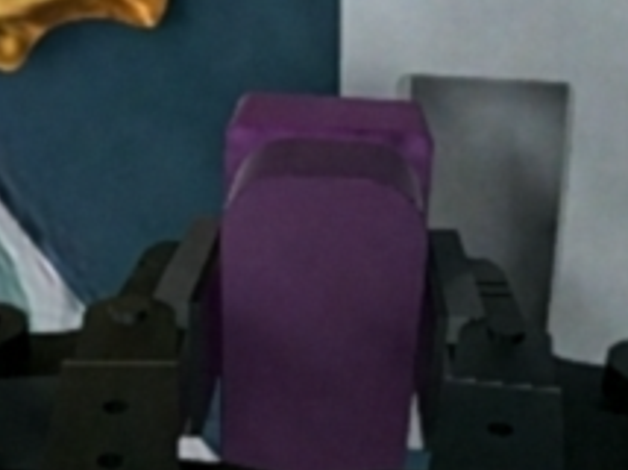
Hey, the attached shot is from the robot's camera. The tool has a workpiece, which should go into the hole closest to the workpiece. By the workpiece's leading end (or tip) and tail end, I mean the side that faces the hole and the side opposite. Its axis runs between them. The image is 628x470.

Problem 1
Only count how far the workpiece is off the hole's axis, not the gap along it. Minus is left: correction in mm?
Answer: 25.0 mm
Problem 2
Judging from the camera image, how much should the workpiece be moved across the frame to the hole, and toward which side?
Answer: 25.0 mm toward the right
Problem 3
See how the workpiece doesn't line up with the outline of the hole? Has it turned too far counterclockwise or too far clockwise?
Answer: clockwise
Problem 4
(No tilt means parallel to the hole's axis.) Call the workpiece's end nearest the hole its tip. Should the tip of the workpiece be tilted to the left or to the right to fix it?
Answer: The tip should be tilted to the right.
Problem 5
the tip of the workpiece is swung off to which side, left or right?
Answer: left
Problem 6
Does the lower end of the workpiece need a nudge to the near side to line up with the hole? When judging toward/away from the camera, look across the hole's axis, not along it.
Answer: Yes
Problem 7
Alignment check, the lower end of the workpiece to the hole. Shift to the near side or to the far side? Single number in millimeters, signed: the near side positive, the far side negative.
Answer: 8.7
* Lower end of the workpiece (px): (324, 266)
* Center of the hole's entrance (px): (476, 245)
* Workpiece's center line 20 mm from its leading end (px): (320, 317)
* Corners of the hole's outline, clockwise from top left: (395, 72), (576, 82), (545, 397), (385, 383)
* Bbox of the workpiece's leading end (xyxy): [235, 91, 425, 415]
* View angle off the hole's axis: 22.5°
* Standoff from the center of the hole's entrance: 11.8 mm
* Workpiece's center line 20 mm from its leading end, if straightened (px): (297, 315)
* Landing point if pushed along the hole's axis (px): (337, 241)
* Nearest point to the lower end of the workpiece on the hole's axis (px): (472, 270)
